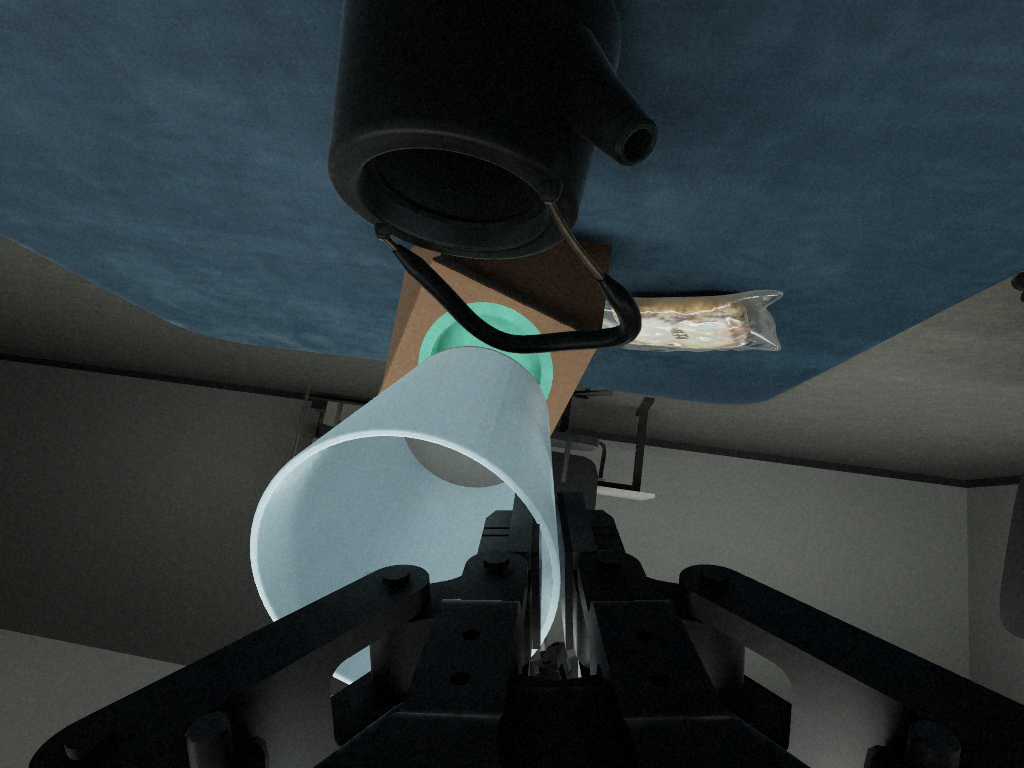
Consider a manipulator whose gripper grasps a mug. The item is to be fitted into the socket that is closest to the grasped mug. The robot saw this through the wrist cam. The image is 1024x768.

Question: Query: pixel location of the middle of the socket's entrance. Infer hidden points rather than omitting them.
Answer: [484, 370]

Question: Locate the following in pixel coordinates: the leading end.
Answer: [472, 419]

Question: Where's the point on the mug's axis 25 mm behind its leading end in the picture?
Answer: [461, 443]

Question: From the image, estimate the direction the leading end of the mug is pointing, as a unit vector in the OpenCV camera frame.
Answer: [0.10, -0.30, 0.95]

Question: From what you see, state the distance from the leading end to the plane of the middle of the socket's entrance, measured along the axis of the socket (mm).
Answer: 93.2

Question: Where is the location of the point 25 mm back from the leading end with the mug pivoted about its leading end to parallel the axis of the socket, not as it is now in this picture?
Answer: [457, 443]

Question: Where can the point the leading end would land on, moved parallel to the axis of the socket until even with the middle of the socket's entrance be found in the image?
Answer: [509, 362]

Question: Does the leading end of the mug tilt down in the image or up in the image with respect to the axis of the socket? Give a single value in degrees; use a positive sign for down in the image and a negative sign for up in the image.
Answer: 0

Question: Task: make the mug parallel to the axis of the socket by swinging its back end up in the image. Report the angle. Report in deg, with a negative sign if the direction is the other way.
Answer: 0

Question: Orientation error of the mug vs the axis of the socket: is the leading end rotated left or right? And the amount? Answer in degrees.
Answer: 3° left

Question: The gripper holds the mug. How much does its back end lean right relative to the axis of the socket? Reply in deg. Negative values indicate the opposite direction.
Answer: 3

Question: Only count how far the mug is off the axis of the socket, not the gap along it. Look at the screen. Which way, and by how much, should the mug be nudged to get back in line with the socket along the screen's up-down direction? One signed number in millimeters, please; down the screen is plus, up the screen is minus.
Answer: +5.6 mm

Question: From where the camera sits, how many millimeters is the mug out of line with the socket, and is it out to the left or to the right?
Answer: 14.6 mm, to the right

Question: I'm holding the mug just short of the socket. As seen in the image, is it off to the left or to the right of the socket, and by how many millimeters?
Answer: To the right, 14.6 mm
